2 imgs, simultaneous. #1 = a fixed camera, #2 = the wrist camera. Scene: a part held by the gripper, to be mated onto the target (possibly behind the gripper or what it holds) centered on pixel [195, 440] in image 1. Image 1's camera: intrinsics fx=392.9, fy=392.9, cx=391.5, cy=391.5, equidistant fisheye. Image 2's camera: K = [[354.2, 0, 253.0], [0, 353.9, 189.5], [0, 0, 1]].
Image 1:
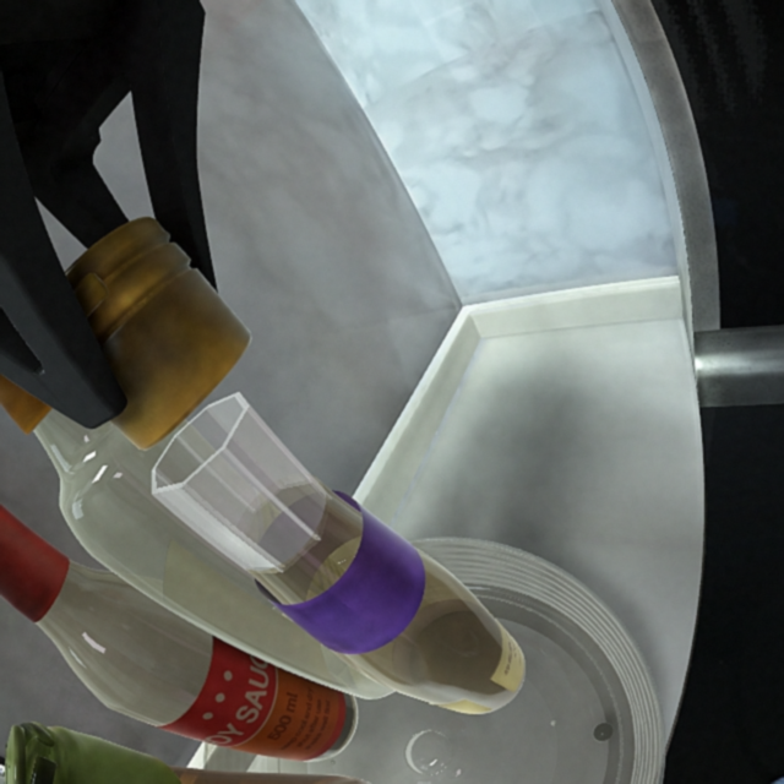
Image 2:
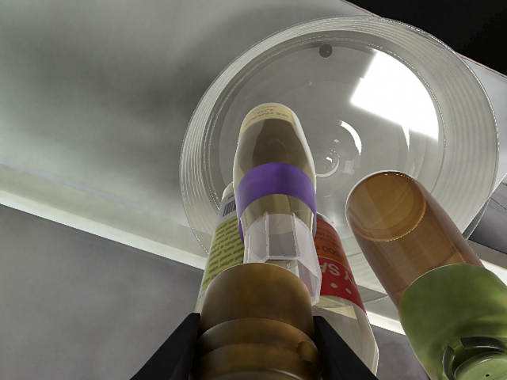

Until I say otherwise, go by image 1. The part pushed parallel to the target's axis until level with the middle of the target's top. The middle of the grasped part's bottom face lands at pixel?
(214, 413)
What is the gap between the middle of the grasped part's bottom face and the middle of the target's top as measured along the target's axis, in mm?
6.7
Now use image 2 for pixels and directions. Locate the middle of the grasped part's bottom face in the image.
(257, 300)
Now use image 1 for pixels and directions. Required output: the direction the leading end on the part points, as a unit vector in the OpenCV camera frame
[0.55, 0.70, 0.46]
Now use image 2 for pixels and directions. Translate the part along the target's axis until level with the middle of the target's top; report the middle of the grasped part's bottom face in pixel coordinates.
(257, 286)
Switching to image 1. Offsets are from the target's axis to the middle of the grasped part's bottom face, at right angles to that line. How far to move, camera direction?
4.3 mm toward the camera.
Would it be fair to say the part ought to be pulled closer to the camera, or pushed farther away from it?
pulled
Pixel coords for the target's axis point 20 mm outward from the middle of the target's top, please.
(130, 365)
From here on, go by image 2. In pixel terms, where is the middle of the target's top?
(281, 288)
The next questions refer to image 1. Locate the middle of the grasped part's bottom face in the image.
(194, 390)
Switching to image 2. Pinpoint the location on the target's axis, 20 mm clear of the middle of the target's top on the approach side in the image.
(284, 335)
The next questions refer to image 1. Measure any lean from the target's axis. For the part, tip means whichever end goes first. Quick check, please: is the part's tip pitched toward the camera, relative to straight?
Yes
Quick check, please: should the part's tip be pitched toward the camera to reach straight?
No
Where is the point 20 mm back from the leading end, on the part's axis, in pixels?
(130, 320)
